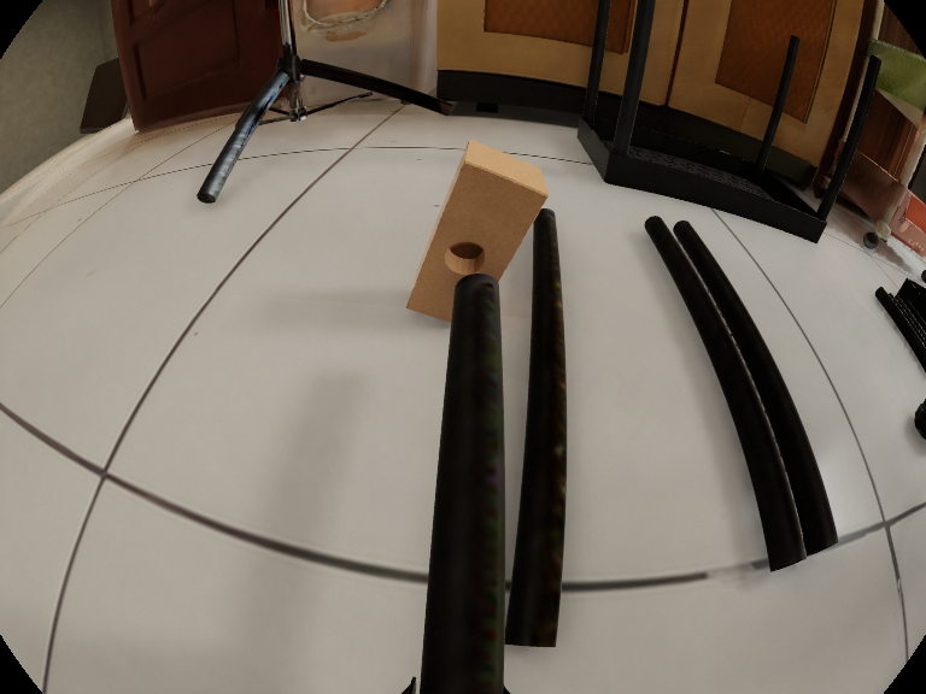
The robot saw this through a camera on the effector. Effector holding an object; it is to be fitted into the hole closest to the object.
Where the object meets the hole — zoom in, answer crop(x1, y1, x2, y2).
crop(340, 160, 580, 400)
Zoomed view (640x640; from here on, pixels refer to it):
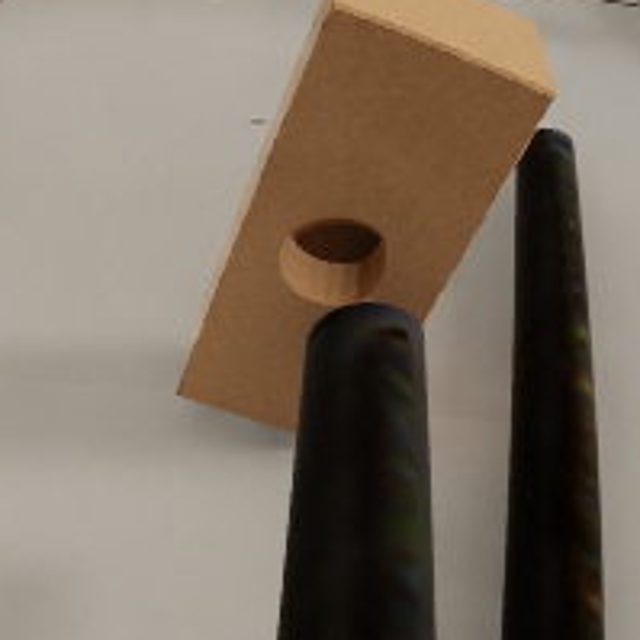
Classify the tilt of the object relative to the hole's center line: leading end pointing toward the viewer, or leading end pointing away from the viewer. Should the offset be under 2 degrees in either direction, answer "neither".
neither
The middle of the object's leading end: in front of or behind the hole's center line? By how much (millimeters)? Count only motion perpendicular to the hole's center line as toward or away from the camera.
In front, 3.4 mm
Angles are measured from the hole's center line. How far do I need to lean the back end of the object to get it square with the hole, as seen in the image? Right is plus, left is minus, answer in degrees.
-2°
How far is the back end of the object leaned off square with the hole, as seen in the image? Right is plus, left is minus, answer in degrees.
2°
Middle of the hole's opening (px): (333, 261)
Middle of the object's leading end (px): (366, 347)
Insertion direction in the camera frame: [0.07, -0.73, 0.68]
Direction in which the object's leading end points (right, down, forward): [0.05, -0.71, 0.70]
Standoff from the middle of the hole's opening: 27.8 mm
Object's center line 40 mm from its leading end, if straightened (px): (351, 550)
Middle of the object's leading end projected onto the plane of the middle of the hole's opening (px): (373, 248)
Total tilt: 2 degrees
